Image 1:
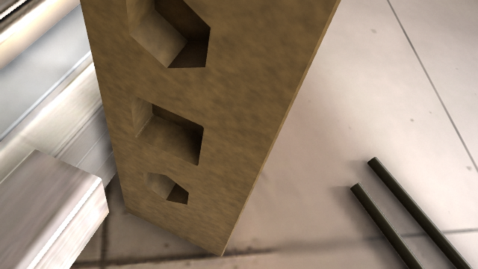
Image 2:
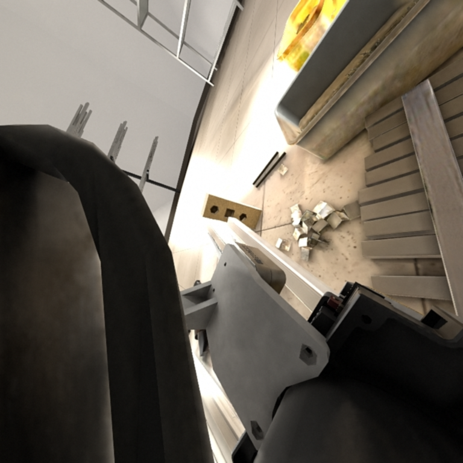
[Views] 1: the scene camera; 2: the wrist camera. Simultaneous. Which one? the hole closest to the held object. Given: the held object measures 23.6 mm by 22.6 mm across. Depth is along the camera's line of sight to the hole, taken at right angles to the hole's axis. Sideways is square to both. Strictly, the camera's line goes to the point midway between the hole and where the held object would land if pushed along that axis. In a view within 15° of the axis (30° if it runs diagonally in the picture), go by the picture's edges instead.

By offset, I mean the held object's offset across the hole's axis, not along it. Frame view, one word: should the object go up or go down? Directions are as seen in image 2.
up

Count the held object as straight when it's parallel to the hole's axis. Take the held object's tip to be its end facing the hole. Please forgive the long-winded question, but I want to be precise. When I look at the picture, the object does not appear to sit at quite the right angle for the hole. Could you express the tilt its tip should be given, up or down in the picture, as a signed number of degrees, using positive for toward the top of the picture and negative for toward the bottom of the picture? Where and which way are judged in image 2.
+2°

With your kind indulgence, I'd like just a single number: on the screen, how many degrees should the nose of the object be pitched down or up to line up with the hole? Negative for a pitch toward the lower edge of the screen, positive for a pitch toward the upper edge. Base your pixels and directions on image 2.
+2°

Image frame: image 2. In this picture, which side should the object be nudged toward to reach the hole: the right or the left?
It should be nudged toward the right.

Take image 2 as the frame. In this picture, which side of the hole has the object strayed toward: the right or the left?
It has strayed toward the left.

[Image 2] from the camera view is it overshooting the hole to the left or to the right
to the left

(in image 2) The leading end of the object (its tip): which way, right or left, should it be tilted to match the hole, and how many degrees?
Left, 4°

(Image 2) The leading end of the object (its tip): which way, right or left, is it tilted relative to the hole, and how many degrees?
Right, 4°

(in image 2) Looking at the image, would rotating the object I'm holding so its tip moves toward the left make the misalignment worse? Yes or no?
No
